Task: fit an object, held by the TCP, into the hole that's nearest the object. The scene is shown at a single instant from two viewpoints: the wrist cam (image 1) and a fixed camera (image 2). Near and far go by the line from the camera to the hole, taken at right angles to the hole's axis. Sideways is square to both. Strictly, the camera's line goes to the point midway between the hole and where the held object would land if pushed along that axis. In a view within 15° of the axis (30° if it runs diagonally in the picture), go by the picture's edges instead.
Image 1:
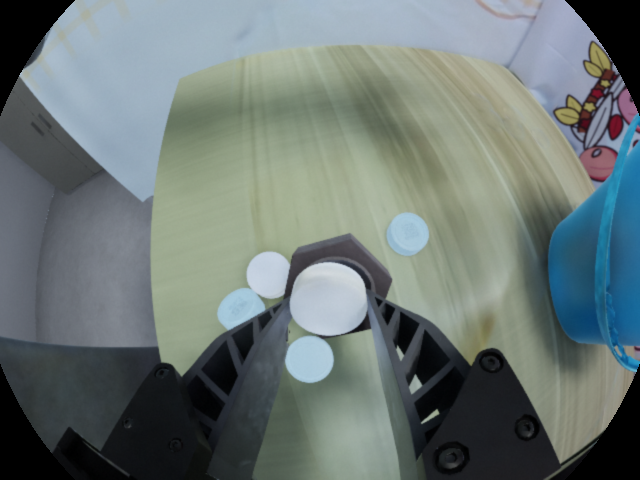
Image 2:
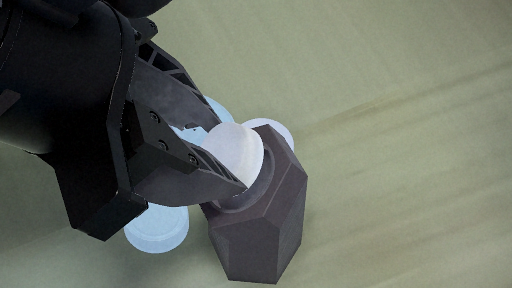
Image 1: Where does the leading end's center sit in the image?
[329, 292]
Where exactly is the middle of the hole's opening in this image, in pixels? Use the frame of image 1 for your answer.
[335, 294]
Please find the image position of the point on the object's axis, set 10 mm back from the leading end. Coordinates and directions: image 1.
[328, 307]
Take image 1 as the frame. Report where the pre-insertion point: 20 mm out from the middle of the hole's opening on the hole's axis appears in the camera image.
[333, 316]
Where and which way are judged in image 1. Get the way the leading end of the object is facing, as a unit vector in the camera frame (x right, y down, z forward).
[0.06, -0.45, 0.89]
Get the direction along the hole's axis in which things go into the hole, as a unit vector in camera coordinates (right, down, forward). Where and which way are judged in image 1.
[0.10, -0.22, 0.97]
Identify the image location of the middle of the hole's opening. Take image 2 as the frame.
[239, 175]
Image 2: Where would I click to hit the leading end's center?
[238, 162]
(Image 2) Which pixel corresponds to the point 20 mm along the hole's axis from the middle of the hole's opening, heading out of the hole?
[215, 156]
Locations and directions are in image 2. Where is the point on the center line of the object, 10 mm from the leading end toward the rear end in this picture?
[223, 156]
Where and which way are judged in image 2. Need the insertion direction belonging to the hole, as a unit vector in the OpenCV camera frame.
[0.53, 0.44, 0.73]
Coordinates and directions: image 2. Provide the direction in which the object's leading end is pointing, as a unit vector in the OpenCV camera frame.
[0.71, 0.29, 0.64]
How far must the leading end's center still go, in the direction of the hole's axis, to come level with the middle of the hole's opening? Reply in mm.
5.0 mm
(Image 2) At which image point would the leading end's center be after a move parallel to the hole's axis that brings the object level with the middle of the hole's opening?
[244, 167]
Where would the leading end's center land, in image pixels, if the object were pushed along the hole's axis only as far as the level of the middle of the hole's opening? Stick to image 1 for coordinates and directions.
[329, 288]
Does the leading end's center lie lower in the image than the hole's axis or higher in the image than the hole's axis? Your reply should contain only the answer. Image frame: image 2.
Higher
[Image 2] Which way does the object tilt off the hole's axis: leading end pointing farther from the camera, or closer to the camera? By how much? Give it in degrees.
Closer, 5.9°
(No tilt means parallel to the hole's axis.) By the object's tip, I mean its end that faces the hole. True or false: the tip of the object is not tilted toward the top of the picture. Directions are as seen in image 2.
False
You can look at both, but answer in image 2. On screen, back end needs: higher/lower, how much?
Higher, 12.8°
